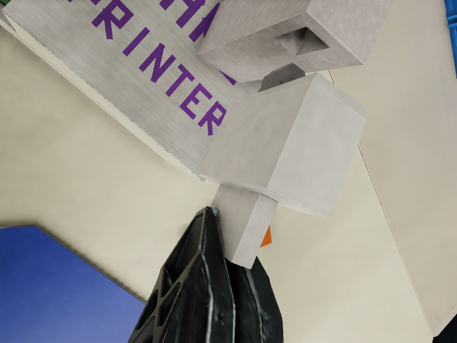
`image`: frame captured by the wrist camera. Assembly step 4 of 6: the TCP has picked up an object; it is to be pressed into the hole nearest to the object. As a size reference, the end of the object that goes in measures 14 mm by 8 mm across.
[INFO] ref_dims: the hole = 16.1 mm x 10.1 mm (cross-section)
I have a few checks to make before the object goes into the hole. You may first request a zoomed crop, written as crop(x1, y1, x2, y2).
crop(150, 0, 400, 250)
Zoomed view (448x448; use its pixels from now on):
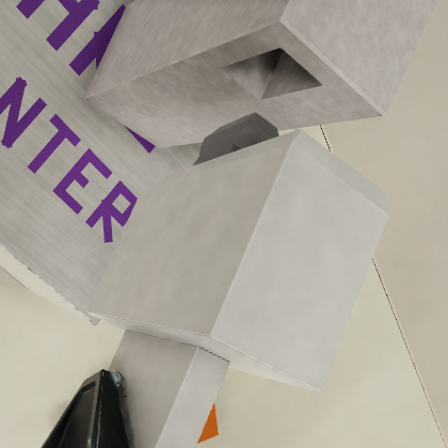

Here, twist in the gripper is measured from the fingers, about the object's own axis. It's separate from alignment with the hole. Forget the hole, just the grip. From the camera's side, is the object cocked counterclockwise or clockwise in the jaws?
counterclockwise
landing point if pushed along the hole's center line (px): [264, 91]
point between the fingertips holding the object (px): [127, 393]

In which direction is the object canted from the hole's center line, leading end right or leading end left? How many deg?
left, 1.2 degrees

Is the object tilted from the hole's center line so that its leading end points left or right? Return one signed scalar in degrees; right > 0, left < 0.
-1.2

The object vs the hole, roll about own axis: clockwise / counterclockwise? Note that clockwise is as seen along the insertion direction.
counterclockwise

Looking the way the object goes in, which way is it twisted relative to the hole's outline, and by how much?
Counterclockwise, 5.6°

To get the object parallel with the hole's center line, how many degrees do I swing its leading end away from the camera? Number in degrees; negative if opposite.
-5.1

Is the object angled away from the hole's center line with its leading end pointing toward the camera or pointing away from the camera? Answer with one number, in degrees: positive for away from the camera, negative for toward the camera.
5.1

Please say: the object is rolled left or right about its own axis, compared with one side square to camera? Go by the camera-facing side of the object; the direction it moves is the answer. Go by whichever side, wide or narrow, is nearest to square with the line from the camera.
right
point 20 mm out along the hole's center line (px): [219, 184]
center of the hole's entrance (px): [269, 76]
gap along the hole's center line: 6.9 mm

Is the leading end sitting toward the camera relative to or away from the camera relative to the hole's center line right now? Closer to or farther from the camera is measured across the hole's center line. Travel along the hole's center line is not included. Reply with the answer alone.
away

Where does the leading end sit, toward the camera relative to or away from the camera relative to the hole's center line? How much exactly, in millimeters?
away, 5.8 mm
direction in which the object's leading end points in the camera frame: [0.40, -0.91, 0.12]
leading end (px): [248, 126]
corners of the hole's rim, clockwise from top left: [219, 67], [280, 47], [323, 85], [259, 99]
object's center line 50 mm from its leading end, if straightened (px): [129, 384]
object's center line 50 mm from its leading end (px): [134, 388]
